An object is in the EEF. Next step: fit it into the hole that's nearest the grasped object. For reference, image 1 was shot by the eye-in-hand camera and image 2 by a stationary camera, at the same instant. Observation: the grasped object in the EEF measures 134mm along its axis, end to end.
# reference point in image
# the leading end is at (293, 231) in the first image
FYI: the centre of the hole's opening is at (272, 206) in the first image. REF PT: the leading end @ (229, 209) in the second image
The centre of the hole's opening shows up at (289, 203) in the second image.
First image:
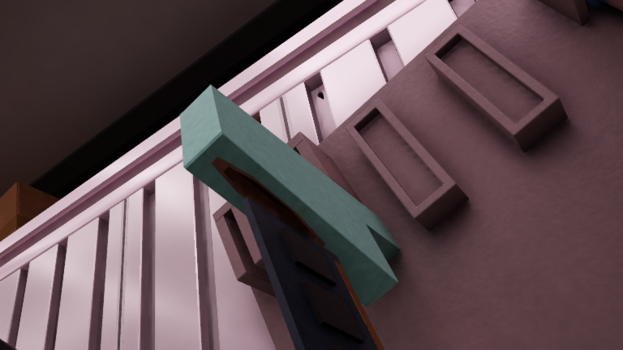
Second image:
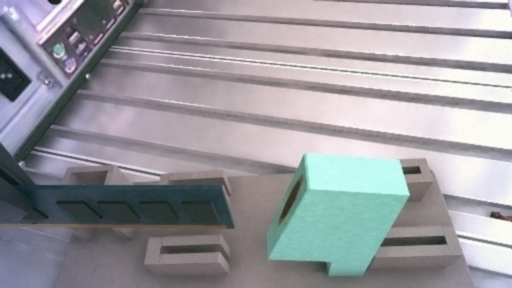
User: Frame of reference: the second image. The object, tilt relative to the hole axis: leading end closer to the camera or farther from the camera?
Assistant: closer
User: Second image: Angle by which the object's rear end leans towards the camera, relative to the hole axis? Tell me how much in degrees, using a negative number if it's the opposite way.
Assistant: -12
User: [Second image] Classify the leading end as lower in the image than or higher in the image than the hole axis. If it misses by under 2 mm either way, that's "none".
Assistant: lower
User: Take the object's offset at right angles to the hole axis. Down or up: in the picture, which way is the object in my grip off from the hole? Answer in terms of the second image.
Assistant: down
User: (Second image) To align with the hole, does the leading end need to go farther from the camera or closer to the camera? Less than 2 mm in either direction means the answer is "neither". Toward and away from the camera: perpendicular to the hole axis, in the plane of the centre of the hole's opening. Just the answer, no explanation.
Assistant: farther
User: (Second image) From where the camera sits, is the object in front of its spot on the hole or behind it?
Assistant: in front
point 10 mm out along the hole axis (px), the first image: (280, 230)
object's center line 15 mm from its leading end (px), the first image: (319, 288)
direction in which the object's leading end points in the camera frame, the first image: [-0.34, -0.62, 0.71]
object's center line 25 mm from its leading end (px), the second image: (152, 209)
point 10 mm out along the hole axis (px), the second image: (260, 201)
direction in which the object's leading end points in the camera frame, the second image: [1.00, -0.02, -0.08]
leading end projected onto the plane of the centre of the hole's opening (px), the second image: (293, 212)
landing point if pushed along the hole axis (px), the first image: (275, 180)
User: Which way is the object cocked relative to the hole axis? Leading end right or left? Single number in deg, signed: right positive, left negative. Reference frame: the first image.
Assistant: -4
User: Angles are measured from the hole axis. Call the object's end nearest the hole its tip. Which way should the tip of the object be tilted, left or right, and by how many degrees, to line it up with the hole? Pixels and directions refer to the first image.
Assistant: Right, 4 degrees
